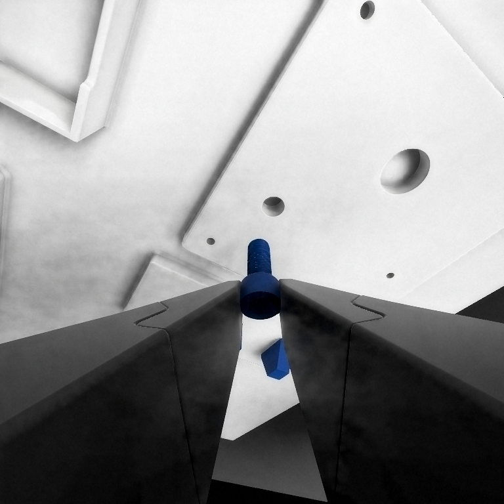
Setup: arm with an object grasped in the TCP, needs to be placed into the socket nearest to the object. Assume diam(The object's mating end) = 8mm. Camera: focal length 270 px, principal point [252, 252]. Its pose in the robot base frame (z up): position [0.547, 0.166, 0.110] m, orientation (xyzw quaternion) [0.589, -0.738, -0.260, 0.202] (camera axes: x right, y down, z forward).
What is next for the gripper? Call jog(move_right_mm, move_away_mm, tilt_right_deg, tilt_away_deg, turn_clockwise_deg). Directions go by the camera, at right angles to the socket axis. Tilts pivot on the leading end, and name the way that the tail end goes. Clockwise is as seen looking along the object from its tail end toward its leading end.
jog(6.4, -7.0, 0, 0, 0)

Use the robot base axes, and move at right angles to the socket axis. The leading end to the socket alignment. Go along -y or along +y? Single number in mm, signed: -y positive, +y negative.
7

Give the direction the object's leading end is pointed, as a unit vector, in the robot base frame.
[0.00, 0.01, -1.00]

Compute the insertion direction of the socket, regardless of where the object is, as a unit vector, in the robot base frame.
[0.00, 0.00, -1.00]

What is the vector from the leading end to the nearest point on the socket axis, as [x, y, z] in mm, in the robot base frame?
[6.0, -7.4, 0.0]

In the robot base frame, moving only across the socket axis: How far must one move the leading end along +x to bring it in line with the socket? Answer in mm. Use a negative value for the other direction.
6

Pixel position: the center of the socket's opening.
[273, 207]

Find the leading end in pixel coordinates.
[258, 247]

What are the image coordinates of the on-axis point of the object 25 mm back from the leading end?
[260, 298]

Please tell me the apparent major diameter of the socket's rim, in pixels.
22 px

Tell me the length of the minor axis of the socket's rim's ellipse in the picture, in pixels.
19 px

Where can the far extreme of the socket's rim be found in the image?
[273, 216]

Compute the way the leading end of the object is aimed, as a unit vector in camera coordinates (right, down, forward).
[0.00, -0.62, 0.79]

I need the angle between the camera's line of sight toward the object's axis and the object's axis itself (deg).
37°

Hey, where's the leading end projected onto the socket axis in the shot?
[275, 230]

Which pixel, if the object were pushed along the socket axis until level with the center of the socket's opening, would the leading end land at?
[258, 222]
